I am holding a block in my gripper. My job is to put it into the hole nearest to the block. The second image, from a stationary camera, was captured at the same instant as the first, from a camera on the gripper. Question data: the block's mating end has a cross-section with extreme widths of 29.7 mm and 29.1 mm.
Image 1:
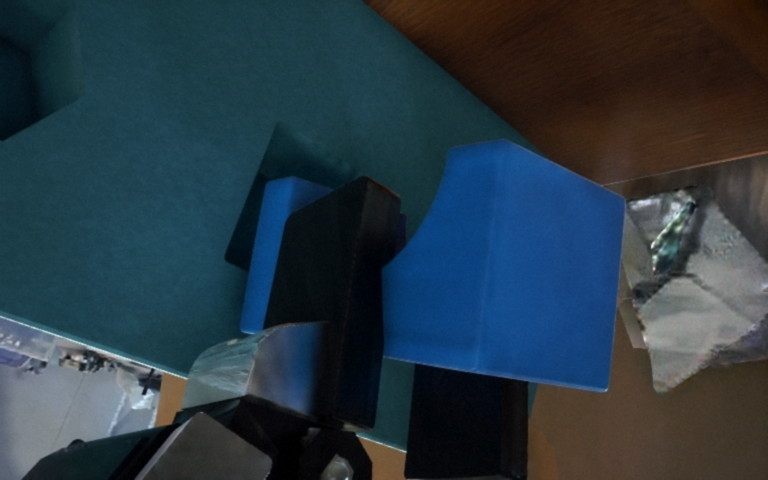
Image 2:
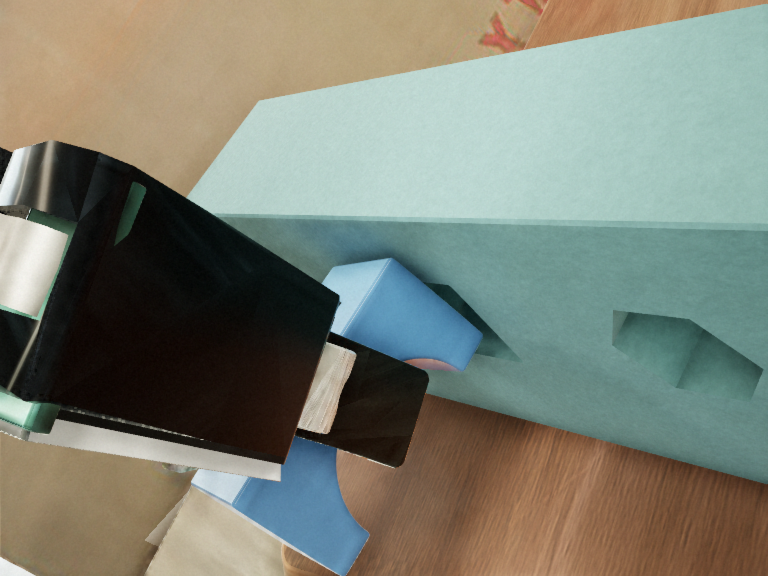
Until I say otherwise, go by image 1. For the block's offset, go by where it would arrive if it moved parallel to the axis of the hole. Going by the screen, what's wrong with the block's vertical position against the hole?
It's low
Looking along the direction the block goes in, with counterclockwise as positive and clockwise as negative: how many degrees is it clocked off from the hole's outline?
11°
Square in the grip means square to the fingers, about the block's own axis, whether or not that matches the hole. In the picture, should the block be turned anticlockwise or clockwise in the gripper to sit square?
clockwise
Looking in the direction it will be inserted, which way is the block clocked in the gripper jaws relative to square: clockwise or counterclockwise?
Counterclockwise
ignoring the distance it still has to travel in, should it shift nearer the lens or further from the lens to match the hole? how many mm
further from the lens, 0.8 mm
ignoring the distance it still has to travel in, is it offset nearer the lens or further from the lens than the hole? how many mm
nearer the lens, 0.8 mm
